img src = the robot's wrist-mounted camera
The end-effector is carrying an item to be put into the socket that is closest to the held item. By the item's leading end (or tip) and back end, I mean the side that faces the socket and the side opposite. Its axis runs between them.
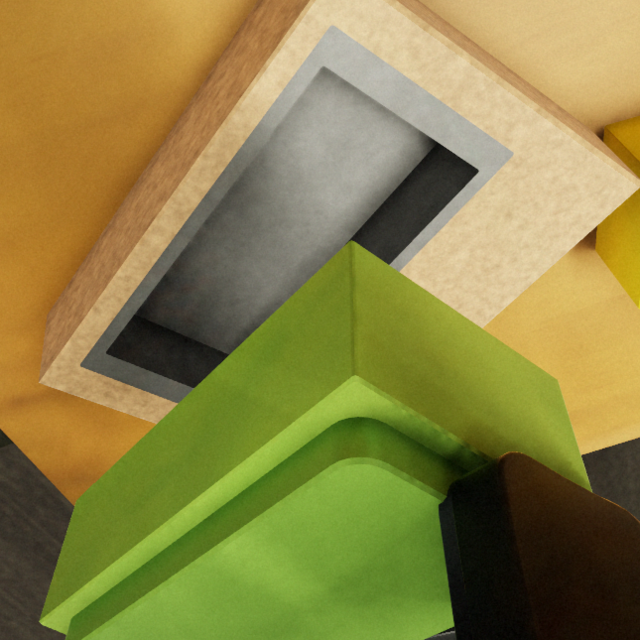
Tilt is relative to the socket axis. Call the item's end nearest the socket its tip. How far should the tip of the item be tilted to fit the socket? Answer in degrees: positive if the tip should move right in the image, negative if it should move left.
-12°

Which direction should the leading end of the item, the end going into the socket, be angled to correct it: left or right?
left

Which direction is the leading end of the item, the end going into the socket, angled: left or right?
right

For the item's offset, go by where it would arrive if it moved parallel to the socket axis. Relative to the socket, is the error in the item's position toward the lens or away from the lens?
Toward the lens

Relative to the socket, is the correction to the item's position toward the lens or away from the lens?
Away from the lens

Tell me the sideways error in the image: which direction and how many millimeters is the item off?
Left, 5.3 mm
